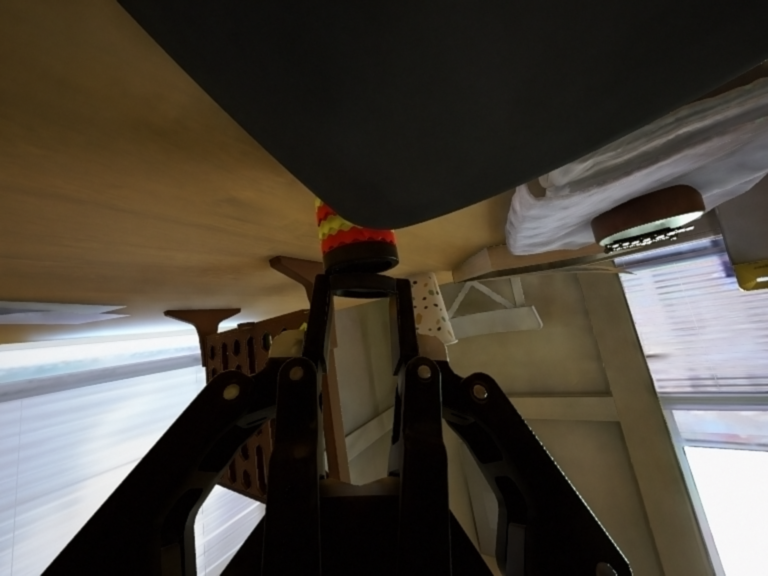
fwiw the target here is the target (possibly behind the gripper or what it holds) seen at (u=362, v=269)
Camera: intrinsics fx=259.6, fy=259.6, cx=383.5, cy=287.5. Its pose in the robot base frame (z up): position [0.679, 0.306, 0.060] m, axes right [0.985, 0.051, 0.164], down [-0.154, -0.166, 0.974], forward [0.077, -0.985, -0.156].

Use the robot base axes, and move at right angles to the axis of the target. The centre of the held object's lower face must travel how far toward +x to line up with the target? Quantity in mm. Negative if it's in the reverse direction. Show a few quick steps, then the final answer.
Move to the right ≈ 0.6 mm, along [1.00, 0.00, 0.00]
Move away from the viewer ≈ -7.4 mm, along [0.00, -1.00, 0.00]
x: 0.6 × 1.0 + -7.4 × 0.0 = 0.6 mm
Final answer: 0.6
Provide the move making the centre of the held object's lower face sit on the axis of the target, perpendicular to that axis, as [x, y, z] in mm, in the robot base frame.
[0.5, 7.4, 0.0]
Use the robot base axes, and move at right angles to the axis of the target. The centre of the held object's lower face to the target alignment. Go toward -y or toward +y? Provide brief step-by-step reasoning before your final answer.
Move to the right ≈ 0.6 mm, along [1.00, 0.00, 0.00]
Move away from the viewer ≈ -7.4 mm, along [0.00, -1.00, 0.00]
y: 0.6 × 0.0 + -7.4 × -1.0 = 7.4 mm
Final answer: +y
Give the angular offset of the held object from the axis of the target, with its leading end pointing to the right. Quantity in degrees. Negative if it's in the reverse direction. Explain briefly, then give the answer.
Leading end at (362, 280)
10 mm back along its center line: (362, 302)
If it were straight, that would be at (366, 302)
The difference has a component of 4.1 px to the left
At about 2.25 px/mm, that's 4.1 / 2.25 = 1.8 mm
Its rear end leans asin(1.8 / 10) = 10° that way, so its leading end points to the right
Final answer: 10
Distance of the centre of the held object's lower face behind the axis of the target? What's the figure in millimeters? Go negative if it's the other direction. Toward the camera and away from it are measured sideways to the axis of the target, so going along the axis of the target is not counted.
7.4
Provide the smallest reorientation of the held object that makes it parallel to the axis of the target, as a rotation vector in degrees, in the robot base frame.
[0, 11, 0]
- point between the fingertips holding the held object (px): (362, 288)
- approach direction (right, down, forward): [-0.16, -0.97, 0.16]
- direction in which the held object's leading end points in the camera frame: [0.02, -0.98, 0.17]
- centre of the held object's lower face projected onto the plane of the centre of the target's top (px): (361, 273)
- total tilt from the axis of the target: 11°
